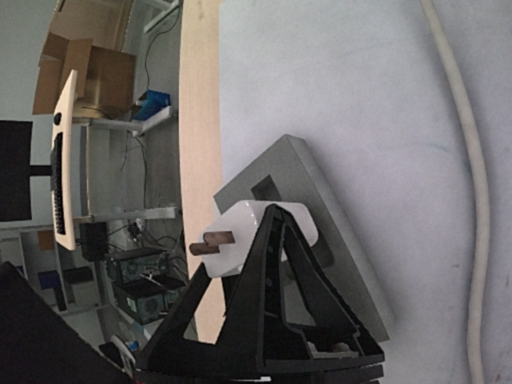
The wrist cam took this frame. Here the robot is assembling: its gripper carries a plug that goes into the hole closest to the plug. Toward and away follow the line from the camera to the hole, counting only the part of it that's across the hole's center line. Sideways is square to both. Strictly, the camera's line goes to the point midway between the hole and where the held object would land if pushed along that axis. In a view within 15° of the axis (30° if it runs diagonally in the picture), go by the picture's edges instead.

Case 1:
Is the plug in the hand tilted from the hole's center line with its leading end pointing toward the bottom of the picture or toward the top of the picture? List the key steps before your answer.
Leading end at (285, 236)
50 mm back along its center line: (223, 242)
If it were straight, that would be at (229, 254)
The difference has a component of 13.2 px toward the top of the picture
At about 2.05 px/mm, that's 13.2 / 2.05 = 6.4 mm
Its rear end leans asin(6.4 / 50) = 7° that way, so its leading end points toward the bottom of the picture
Answer: down

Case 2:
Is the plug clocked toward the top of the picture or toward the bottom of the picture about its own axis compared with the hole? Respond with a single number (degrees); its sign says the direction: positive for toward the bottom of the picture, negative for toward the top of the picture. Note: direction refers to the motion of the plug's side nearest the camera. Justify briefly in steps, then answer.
Across its leading end, its midline runs from (277, 218) to (293, 255)
Matched to the hole, that would run from (278, 218) to (293, 255)
So it's rolled about 1° toward the top of the picture
Answer: -1

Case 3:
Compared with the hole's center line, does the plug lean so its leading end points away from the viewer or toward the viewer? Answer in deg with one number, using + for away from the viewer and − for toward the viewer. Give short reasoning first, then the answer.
If it were straight, the plug would be seen about 34° from end-on
It's seen about 37° from end-on
Its rear end leans 37 - 34 = 3° away from the viewer, so its leading end points toward the viewer
Answer: -3

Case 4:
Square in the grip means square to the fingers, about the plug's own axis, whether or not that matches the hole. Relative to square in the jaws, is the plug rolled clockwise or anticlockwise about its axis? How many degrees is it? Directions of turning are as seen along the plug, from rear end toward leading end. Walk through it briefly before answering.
Across its leading end, its midline runs from (277, 218) to (293, 255)
Square in the fingers, that would run from (277, 218) to (293, 255)
So it's rolled about 0°
Answer: 0 deg

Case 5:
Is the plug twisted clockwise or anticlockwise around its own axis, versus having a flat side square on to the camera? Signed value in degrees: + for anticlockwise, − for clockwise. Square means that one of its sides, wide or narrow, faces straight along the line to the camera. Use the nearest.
20

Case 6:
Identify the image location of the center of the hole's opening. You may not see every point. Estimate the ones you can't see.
(297, 259)

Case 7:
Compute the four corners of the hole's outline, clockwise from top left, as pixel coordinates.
(263, 253), (317, 223), (338, 264), (279, 289)

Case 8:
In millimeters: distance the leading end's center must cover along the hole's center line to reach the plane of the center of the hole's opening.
5.8 mm
